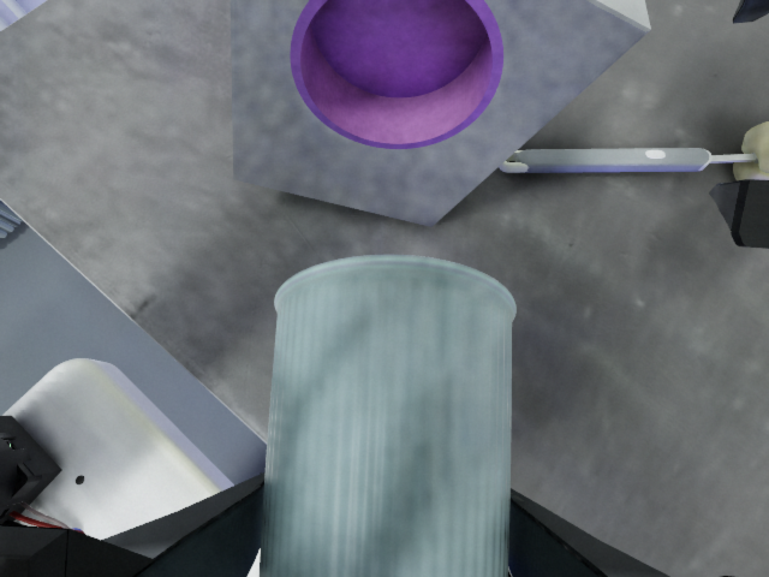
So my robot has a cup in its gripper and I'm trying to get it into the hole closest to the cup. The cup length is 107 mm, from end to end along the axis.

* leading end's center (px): [392, 313]
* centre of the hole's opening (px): [394, 79]
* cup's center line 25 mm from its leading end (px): [389, 384]
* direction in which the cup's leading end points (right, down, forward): [0.05, -0.90, 0.44]
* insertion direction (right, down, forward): [0.06, -0.95, 0.31]
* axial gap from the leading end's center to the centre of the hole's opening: 107.7 mm
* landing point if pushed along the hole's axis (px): [405, 79]
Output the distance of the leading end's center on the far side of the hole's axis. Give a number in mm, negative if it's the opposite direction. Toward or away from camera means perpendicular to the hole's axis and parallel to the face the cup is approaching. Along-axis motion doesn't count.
0.0
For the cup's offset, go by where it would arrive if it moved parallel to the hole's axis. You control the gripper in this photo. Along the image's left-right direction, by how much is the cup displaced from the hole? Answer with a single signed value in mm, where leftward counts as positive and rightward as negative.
-4.9 mm
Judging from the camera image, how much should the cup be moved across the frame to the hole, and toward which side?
4.9 mm toward the left
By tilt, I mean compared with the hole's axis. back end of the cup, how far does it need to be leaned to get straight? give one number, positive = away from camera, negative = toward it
+8°
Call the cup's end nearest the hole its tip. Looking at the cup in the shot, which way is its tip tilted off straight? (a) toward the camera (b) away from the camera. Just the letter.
b
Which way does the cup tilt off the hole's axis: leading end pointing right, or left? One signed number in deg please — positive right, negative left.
0
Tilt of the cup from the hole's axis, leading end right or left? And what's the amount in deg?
0°
